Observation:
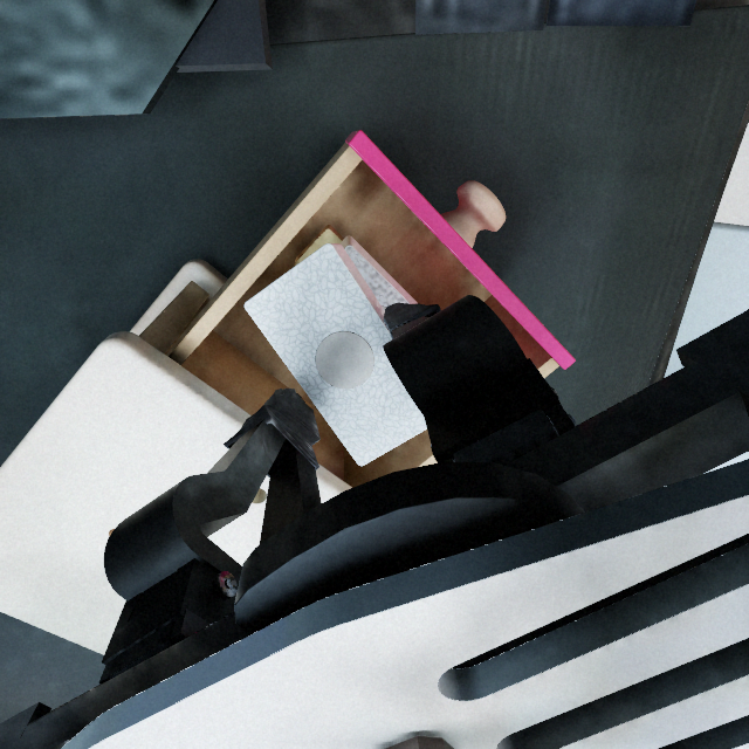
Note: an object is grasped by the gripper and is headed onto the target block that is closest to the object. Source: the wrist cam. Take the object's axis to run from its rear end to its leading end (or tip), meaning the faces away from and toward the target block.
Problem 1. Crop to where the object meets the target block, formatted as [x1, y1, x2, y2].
[170, 120, 510, 460]
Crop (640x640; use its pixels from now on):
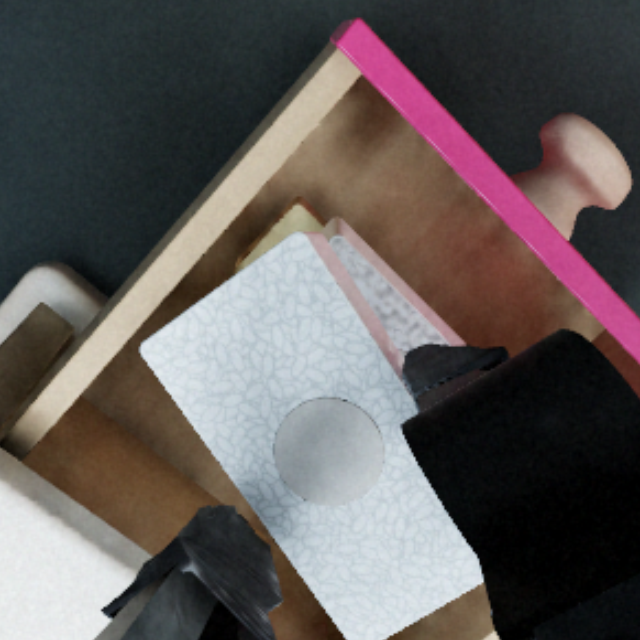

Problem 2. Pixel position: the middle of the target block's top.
(390, 391)

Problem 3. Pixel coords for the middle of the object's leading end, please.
(344, 431)

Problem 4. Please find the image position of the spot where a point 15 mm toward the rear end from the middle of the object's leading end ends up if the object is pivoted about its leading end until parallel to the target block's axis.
(346, 464)

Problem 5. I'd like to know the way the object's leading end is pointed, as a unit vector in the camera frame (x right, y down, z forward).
[0.08, -0.26, 0.96]

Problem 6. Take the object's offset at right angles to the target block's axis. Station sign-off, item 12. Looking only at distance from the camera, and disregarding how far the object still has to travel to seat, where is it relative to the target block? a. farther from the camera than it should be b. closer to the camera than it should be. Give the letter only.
b

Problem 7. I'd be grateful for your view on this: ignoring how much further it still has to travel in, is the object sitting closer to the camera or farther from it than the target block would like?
closer

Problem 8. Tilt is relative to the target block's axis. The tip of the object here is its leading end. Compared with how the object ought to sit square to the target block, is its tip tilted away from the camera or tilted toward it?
Away from the camera

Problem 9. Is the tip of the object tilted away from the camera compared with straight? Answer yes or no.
yes

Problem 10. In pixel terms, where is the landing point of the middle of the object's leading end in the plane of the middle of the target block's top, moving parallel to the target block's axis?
(341, 371)

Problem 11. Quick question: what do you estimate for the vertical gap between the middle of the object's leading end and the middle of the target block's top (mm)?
34.3

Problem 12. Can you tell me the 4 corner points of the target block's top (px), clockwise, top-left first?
(337, 230), (541, 433), (435, 526), (228, 344)

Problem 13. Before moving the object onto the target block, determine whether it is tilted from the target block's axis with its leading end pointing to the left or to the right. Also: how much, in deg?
7° right

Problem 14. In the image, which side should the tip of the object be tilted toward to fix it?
Left

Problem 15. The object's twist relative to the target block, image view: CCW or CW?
CW

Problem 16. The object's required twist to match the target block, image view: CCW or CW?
CCW

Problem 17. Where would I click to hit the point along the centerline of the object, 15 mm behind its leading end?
(334, 448)

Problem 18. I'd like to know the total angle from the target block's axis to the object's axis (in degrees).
15
